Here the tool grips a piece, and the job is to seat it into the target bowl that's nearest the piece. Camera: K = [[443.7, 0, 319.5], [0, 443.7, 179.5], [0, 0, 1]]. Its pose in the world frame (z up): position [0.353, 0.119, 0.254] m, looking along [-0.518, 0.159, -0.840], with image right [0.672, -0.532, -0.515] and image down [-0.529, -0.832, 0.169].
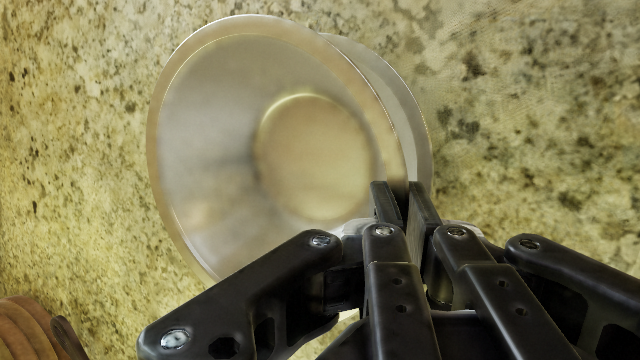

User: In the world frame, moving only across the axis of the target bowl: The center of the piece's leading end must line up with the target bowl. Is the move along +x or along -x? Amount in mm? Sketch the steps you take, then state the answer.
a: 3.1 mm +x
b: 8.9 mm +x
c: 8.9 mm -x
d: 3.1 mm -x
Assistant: Move toward the bottom of the picture ≈ 1.5 mm, along [-0.37, -0.93, 0.00]
Move to the far side ≈ 9.0 mm, along [-0.93, 0.37, 0.00]
x: 1.5 × -0.37 + 9.0 × -0.93 = -8.9 mm
=> c
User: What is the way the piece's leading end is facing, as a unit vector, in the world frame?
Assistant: [0.05, 0.07, -1.00]
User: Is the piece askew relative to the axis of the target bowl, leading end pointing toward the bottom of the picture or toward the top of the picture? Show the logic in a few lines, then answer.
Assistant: Leading end at (311, 160)
30 mm back along its center line: (278, 174)
If it were straight, that would be at (278, 169)
The difference has a component of 5.4 px toward the bottom of the picture
At about 2.12 px/mm, that's 5.4 / 2.12 = 2.5 mm
Its tail end leans asin(2.5 / 30) = 5° that way, so its leading end points toward the top of the picture
=> up
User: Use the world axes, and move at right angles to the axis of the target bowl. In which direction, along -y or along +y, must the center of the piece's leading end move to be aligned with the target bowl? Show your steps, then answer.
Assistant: Move toward the bottom of the picture ≈ 1.5 mm, along [-0.37, -0.93, 0.00]
Move to the far side ≈ 9.0 mm, along [-0.93, 0.37, 0.00]
y: 1.5 × -0.93 + 9.0 × 0.37 = 1.9 mm
=> +y
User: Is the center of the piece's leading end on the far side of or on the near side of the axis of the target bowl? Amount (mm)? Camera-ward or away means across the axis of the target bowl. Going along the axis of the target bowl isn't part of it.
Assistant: near side, 9.0 mm
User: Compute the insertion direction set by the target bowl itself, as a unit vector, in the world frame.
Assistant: [0.00, 0.00, -1.00]
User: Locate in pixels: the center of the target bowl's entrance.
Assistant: (307, 164)
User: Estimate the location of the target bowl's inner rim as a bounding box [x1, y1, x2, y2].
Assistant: [222, 46, 417, 274]
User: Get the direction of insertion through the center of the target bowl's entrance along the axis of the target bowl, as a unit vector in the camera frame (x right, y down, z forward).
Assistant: [0.51, -0.17, 0.84]
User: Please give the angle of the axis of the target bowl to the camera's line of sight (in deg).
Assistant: 34 degrees
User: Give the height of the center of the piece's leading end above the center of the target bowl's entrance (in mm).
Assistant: 8.5 mm
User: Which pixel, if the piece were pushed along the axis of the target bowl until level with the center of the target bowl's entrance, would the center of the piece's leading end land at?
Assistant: (320, 158)
